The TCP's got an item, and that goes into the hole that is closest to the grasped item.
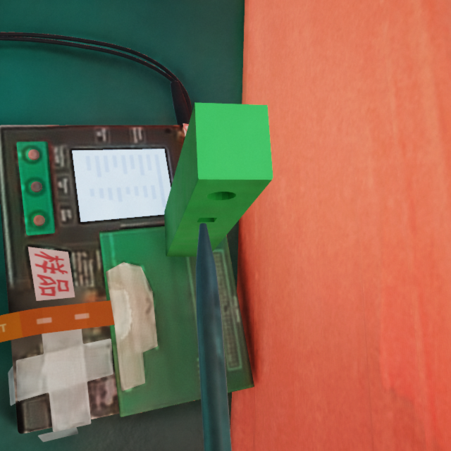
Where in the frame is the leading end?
(202, 223)

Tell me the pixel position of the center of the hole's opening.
(221, 196)

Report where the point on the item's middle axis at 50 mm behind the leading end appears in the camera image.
(215, 413)

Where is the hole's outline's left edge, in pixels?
(206, 196)

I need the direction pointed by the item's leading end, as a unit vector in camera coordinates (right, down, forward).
[-0.08, -0.94, 0.33]

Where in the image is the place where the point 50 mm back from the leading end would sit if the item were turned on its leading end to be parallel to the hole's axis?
(211, 412)

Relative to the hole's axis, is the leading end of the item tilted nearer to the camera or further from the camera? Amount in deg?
further, 6°

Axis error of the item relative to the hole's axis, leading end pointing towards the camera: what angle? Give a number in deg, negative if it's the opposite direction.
-6

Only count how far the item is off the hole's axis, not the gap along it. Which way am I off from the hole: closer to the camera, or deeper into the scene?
Deeper into the scene.

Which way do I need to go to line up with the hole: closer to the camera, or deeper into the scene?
Closer to the camera.
